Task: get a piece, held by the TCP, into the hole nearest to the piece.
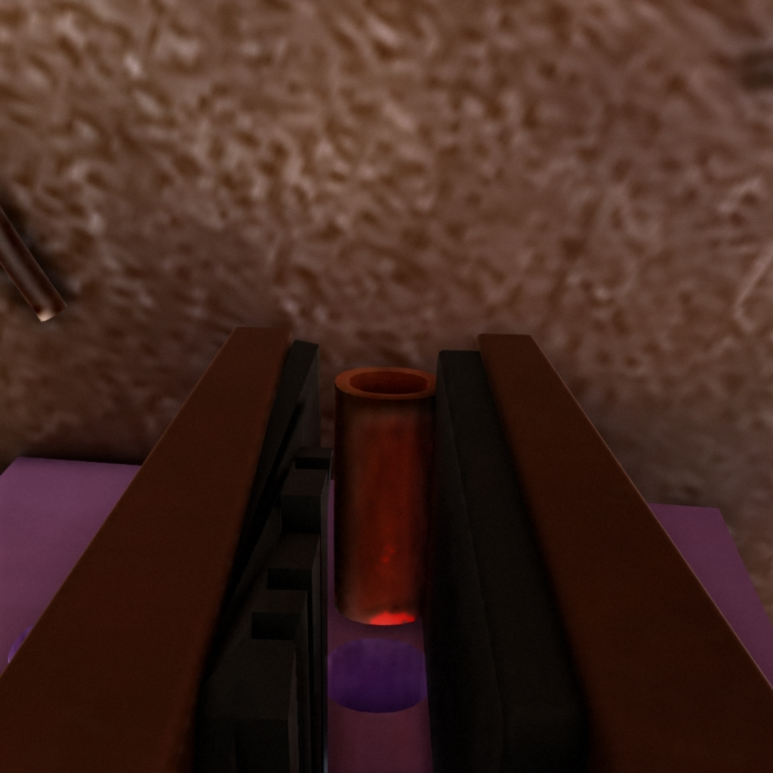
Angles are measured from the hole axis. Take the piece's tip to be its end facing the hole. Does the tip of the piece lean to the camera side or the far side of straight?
It leans to the camera side, by 6.8°.

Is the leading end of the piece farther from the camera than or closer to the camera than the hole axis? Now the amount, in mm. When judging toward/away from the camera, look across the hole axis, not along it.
0.1 mm closer
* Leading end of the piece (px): (382, 599)
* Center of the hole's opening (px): (377, 673)
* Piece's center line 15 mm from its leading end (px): (387, 446)
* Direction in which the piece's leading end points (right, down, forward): [-0.03, 0.93, 0.37]
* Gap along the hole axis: 9.3 mm
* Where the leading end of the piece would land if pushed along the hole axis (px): (380, 674)
